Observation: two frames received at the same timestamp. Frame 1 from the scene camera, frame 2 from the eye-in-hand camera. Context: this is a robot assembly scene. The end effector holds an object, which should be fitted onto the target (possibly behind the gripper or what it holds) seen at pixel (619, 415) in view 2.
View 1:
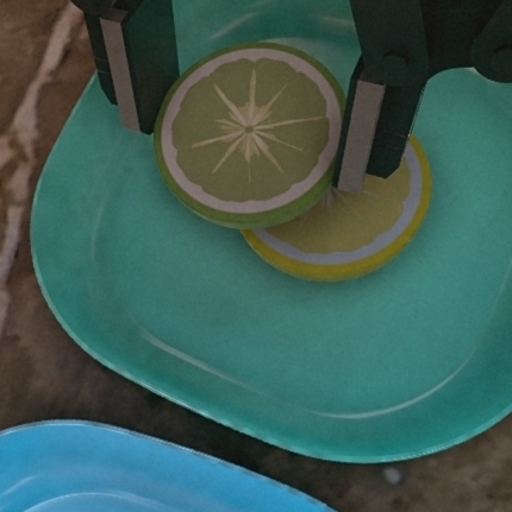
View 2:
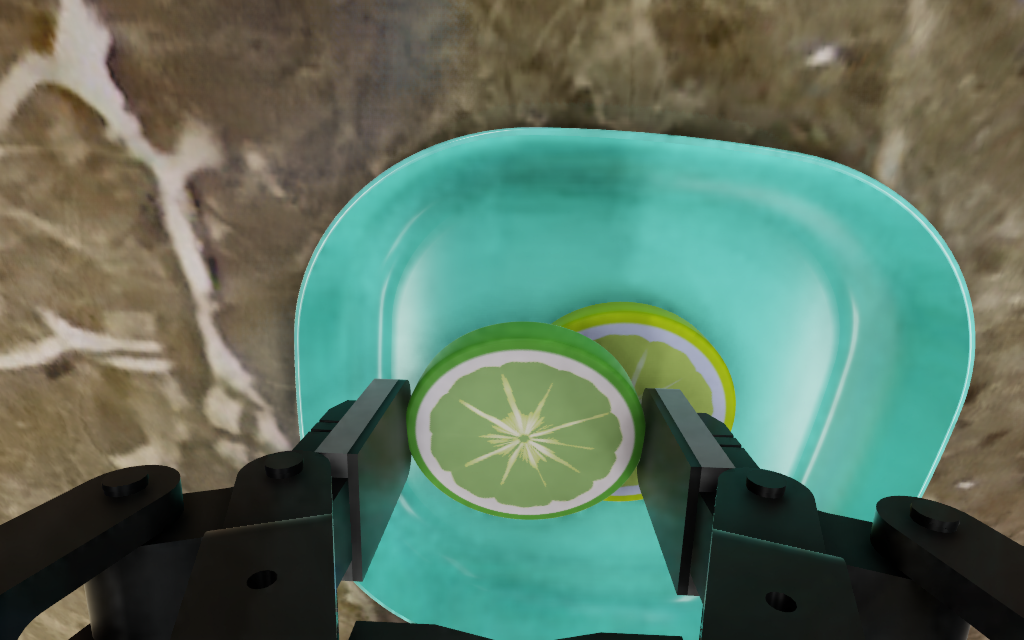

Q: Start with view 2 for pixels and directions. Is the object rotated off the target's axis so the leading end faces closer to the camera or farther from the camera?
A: closer
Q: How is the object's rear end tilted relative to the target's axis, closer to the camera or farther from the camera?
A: farther
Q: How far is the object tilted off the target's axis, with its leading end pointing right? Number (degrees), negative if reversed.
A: -1
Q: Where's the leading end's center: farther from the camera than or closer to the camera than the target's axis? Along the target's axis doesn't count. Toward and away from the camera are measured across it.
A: closer
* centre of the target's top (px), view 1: (327, 181)
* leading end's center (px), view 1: (252, 143)
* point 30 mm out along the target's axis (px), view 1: (327, 116)
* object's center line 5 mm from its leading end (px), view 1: (250, 134)
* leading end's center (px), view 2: (525, 413)
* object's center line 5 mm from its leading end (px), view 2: (524, 428)
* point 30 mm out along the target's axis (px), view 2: (634, 510)
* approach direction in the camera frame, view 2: [0.08, -0.42, 0.90]
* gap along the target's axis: 5.1 mm
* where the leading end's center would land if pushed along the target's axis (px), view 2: (526, 400)
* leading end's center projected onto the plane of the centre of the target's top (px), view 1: (254, 153)
